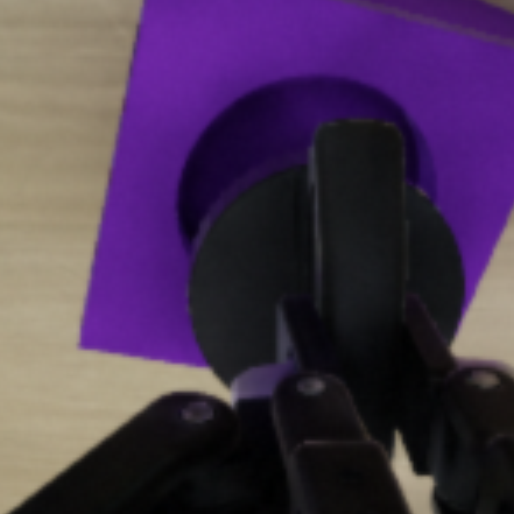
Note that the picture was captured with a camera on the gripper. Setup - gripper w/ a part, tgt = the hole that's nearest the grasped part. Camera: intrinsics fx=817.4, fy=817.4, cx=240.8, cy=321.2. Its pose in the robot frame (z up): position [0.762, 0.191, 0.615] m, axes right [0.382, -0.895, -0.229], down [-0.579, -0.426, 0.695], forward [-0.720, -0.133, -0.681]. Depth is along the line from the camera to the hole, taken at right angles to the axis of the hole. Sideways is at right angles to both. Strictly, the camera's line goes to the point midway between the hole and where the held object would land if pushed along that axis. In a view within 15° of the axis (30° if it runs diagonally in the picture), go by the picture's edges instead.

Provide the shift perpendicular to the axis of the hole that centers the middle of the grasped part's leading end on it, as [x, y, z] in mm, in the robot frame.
[12.7, 7.2, -3.6]
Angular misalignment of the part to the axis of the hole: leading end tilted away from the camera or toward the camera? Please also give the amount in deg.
Away, 12°
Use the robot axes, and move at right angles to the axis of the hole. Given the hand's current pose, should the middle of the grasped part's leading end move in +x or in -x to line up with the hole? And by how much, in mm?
+x, 13 mm
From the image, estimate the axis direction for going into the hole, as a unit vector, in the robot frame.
[-0.37, 0.20, -0.91]
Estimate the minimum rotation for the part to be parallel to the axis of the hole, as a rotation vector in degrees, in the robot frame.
[7, -8, -5]
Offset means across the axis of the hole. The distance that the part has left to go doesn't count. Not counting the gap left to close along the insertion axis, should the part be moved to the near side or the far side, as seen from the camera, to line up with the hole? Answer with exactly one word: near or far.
near
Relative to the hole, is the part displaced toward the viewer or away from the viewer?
Away from the viewer
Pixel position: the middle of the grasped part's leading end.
(316, 277)
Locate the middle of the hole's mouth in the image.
(308, 207)
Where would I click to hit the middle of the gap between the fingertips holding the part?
(346, 335)
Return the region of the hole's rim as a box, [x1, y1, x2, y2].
[176, 75, 436, 320]
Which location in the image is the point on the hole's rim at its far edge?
(351, 309)
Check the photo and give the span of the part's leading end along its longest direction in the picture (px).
258 px
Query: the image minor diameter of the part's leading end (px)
243 px
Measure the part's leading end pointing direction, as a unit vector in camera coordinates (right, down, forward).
[-0.05, -0.33, 0.94]
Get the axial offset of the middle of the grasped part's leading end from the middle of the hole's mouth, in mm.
12 mm
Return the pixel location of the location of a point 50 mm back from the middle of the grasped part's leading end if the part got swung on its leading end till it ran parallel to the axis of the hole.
(359, 382)
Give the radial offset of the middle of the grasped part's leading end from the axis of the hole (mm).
15 mm
